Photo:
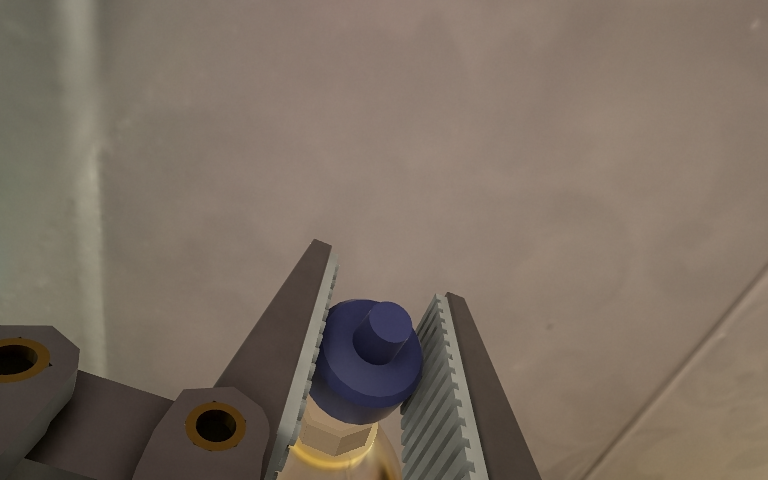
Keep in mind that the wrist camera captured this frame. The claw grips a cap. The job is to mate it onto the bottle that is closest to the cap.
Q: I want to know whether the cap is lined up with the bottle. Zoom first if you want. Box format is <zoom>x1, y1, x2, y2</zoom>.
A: <zoom>240, 220, 500, 480</zoom>
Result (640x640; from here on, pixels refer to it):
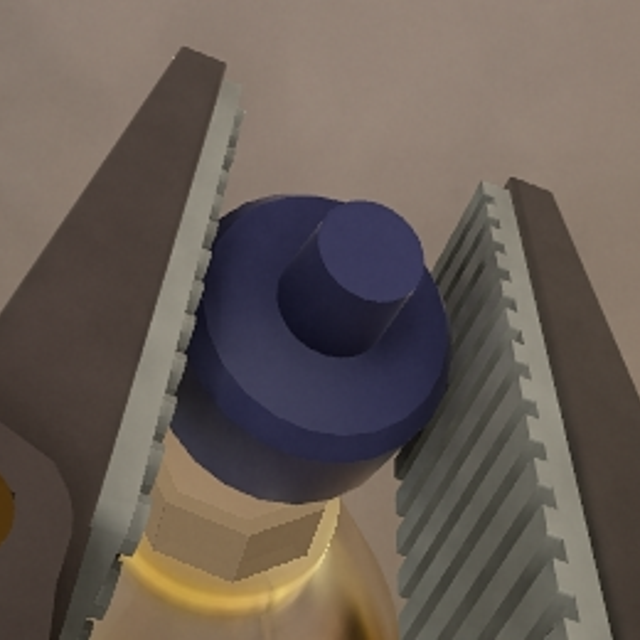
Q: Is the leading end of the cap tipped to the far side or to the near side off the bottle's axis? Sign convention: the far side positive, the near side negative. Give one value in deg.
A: 15
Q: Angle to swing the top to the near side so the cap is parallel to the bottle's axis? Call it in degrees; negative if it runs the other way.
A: -15
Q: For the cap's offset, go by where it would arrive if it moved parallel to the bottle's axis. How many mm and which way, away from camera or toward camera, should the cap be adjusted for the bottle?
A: 4 mm toward the camera.
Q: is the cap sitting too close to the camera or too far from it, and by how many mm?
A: too far from the camera, 4 mm
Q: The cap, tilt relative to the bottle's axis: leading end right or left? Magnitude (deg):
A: 9 deg left
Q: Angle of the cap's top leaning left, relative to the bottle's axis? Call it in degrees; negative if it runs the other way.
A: -9
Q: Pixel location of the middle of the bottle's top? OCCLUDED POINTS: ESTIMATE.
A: [243, 438]
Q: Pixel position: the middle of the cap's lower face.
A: [285, 365]
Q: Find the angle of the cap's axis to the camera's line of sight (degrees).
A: 30
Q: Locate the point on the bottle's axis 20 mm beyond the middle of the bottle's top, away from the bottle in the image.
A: [293, 281]
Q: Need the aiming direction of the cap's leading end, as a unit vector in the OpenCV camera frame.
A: [-0.35, 0.62, 0.70]
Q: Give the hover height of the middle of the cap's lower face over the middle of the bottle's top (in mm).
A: 6
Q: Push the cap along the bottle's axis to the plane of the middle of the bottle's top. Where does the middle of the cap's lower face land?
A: [270, 411]
